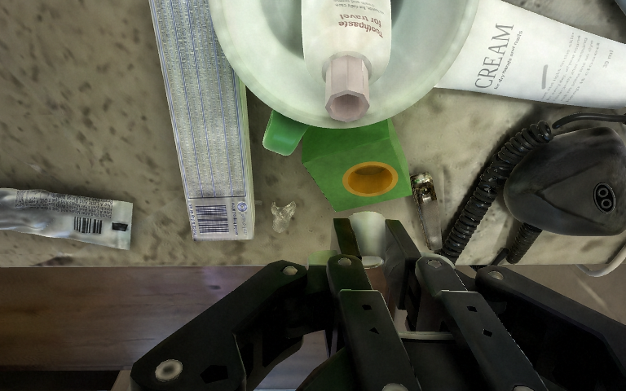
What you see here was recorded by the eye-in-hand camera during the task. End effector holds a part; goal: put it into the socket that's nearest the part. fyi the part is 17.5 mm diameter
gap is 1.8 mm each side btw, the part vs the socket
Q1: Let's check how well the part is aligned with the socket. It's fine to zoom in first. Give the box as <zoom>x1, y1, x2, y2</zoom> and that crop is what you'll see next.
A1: <zoom>270, 150, 440, 320</zoom>
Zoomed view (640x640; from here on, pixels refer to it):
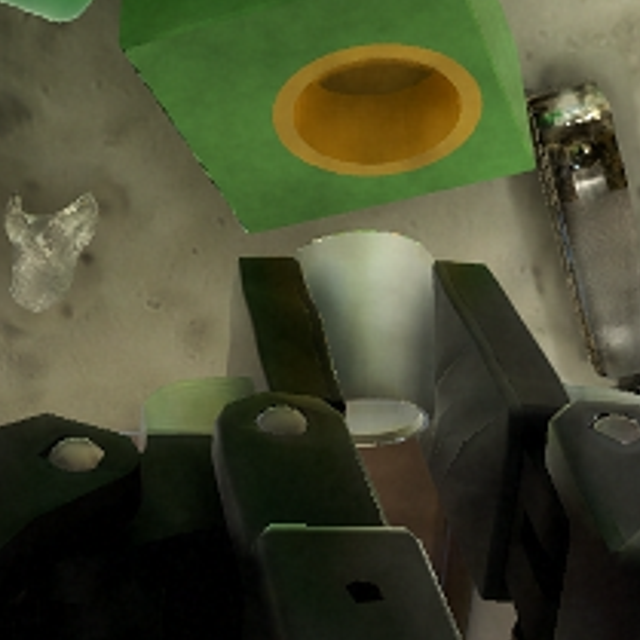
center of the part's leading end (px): x=358, y=266
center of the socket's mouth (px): x=376, y=113
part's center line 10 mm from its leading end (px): x=364, y=343
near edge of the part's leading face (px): x=355, y=227
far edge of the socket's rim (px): x=379, y=164
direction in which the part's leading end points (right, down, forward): [0.01, -0.84, 0.55]
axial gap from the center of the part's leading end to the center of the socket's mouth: 22.6 mm
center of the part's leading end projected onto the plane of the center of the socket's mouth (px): x=349, y=118

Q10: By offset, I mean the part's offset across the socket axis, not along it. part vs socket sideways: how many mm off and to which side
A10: 3.4 mm, left

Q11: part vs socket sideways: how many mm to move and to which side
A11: 3.4 mm, right
